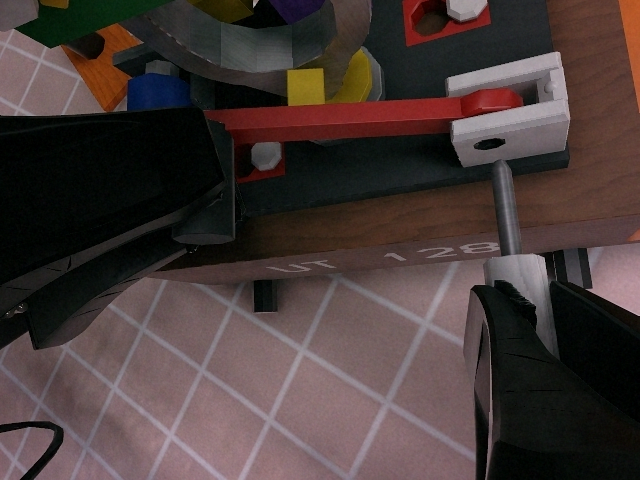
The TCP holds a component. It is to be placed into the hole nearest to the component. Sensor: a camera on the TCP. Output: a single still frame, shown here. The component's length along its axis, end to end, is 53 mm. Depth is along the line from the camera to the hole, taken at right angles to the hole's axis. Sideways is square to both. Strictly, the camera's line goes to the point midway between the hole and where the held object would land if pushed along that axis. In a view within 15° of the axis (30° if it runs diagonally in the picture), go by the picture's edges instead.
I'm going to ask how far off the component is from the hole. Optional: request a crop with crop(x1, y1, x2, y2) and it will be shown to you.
crop(370, 50, 590, 270)
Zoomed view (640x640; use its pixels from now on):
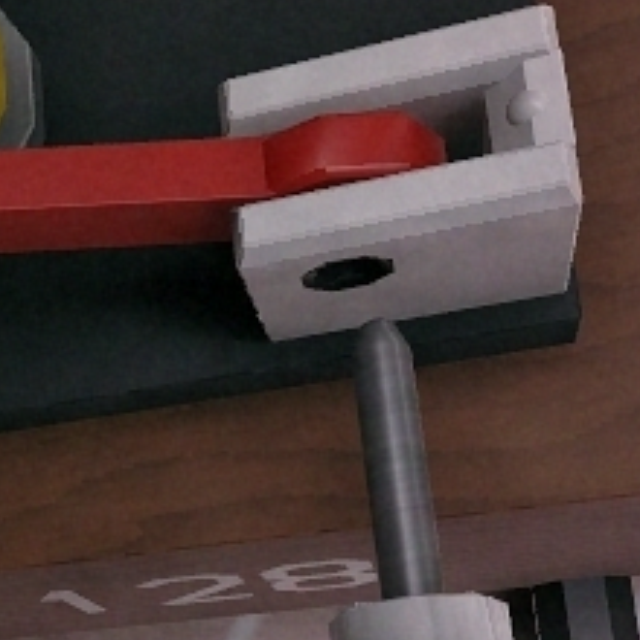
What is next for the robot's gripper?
Swing the component's tail end 4 degrees to the far side, pivoting on its leading end. Shift the component 1.9 mm left and 2.8 mm to the far side. Then guide it straight in.
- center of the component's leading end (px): (376, 322)
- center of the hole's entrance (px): (347, 273)
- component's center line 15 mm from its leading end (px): (398, 484)
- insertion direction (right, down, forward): [-0.05, -0.98, 0.19]
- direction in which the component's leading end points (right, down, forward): [-0.03, -0.97, 0.26]
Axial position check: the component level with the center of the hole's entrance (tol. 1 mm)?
no
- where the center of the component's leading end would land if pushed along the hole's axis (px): (368, 259)
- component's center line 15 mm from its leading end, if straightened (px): (396, 487)
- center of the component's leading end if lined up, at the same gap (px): (354, 335)
